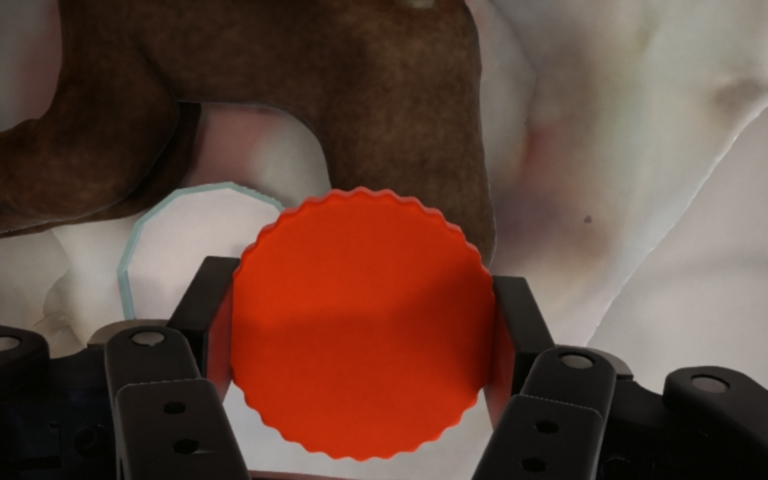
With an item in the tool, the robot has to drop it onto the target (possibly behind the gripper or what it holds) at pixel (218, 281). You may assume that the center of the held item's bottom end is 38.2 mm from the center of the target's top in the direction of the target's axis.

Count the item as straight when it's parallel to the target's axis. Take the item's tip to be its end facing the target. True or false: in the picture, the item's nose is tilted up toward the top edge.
True
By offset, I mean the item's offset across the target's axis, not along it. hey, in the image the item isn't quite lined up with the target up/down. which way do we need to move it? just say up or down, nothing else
up
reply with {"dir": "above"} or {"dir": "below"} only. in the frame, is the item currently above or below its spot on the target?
{"dir": "below"}
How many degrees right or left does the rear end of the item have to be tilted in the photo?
5° right.
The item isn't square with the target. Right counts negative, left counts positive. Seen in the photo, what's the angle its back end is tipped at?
5°
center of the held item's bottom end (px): [361, 320]
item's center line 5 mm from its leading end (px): [361, 327]
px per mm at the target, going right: 4.4
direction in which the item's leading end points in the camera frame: [-0.01, -0.19, 0.98]
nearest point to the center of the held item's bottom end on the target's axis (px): [201, 303]
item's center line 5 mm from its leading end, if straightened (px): [363, 324]
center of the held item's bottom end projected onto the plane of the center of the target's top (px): [349, 295]
